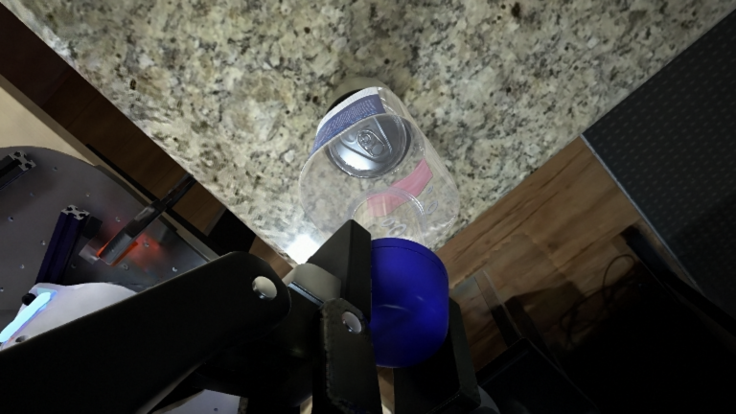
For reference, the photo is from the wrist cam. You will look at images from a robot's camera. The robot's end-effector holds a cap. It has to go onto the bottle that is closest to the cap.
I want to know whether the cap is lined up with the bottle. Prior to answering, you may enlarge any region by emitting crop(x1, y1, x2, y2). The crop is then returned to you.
crop(280, 140, 520, 380)
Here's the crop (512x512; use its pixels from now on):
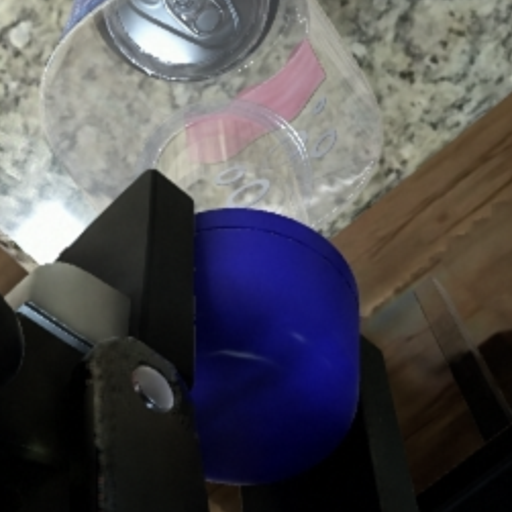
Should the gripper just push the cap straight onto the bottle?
No. Swing the cap's rear end 10.4° right and 11.7° to the near side, pivoting on its leading end. Move the cap 4.0 mm to the far side. Then slide it straight on.
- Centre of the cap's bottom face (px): (242, 299)
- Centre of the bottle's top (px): (231, 233)
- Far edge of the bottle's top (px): (243, 302)
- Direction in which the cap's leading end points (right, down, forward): [0.11, -0.54, 0.83]
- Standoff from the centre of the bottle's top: 28.9 mm
